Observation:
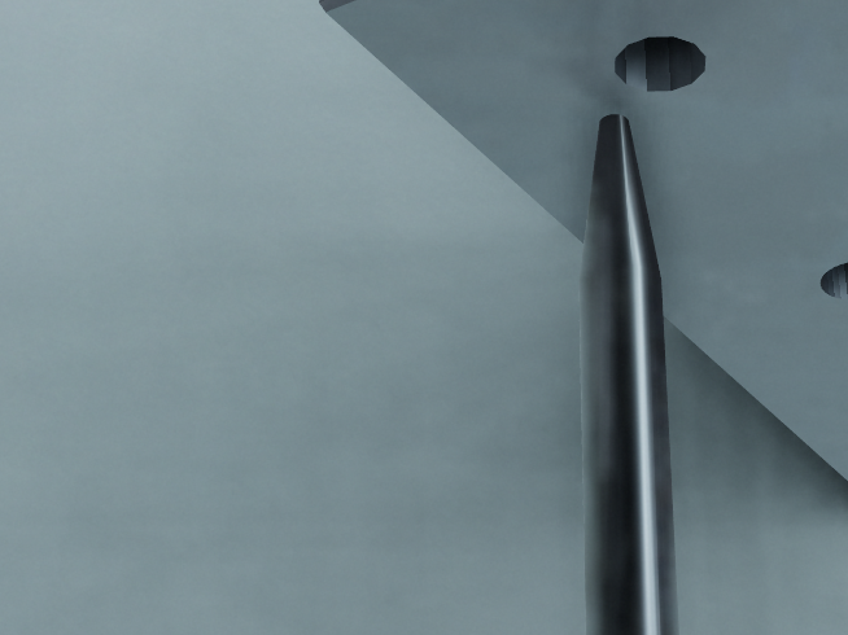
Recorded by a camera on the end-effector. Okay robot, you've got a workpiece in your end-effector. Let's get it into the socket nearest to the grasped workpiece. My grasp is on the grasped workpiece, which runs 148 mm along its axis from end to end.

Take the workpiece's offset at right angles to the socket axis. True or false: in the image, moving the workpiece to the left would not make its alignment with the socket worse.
False
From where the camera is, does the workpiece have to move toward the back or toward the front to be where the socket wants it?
front
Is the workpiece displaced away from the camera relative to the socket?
Yes
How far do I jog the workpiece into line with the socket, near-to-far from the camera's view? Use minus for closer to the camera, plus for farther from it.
-4 mm
